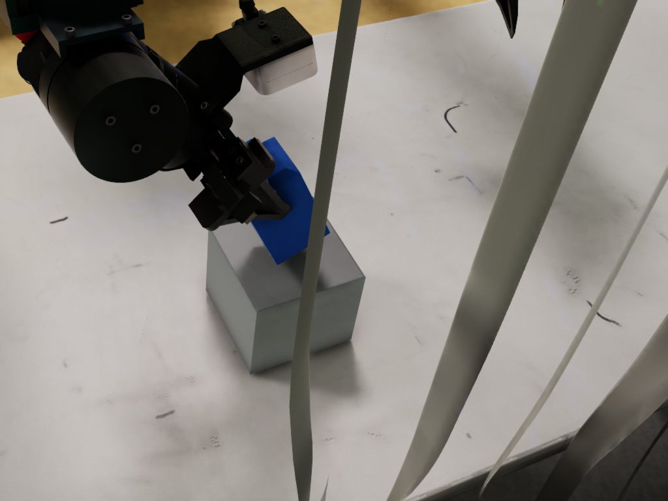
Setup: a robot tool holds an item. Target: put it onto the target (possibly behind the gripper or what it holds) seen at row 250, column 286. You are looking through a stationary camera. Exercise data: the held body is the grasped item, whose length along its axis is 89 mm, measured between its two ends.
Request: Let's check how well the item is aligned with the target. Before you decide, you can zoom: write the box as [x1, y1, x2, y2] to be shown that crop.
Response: [160, 130, 440, 410]
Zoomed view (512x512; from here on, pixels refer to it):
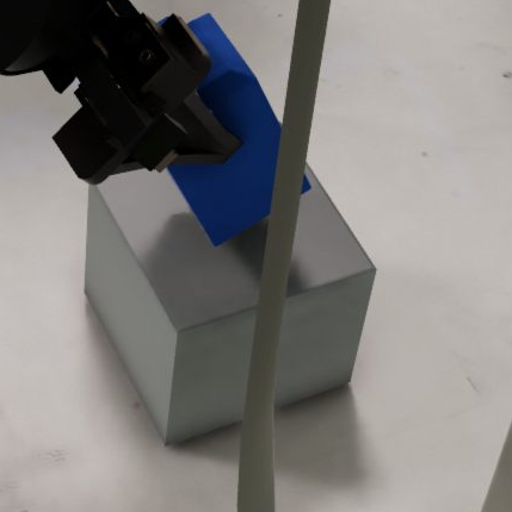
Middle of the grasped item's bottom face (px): [240, 183]
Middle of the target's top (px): [231, 220]
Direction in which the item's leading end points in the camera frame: [0.29, 0.57, 0.76]
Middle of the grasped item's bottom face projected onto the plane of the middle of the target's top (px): [235, 221]
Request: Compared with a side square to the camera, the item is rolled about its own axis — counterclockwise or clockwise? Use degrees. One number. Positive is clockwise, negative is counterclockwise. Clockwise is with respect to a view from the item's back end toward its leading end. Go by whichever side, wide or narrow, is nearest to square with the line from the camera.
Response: -4
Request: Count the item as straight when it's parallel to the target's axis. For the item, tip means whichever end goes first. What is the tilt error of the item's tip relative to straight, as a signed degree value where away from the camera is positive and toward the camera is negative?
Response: +6°
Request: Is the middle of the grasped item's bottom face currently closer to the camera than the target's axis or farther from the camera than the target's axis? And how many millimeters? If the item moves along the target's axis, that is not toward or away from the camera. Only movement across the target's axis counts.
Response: Closer, 0.4 mm
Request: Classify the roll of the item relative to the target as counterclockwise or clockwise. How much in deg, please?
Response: 0 degrees
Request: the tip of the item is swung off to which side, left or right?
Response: right
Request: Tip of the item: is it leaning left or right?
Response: Right.
